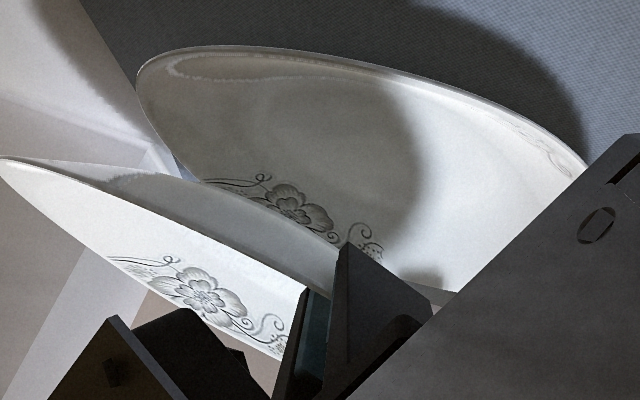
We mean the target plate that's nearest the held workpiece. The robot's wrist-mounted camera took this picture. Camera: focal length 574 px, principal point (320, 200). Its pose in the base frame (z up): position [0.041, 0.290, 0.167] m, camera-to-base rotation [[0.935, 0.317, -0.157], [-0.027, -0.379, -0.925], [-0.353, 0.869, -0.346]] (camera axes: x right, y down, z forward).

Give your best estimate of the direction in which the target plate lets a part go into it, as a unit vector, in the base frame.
[0.00, 0.00, -1.00]

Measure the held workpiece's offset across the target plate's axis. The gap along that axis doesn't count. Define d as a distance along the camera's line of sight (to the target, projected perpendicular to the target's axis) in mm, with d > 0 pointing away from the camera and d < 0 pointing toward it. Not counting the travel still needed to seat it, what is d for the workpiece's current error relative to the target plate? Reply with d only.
6.3

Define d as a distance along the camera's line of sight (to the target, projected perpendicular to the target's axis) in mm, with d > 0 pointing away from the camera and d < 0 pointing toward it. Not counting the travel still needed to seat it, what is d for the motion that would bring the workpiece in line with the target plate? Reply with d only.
-6.3

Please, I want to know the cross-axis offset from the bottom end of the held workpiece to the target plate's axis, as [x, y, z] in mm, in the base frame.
[29.7, 1.8, 0.0]

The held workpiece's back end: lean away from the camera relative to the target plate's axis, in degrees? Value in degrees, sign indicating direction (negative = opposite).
-1

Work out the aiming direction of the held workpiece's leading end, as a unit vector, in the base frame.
[0.10, -0.03, -0.99]

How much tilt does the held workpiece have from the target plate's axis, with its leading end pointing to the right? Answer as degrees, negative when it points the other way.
+6
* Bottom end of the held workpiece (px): (273, 253)
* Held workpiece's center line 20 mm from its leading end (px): (252, 292)
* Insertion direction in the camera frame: [0.35, -0.87, 0.35]

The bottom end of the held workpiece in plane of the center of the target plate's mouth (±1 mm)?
No
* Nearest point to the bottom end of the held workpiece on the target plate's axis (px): (334, 274)
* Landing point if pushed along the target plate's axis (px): (302, 185)
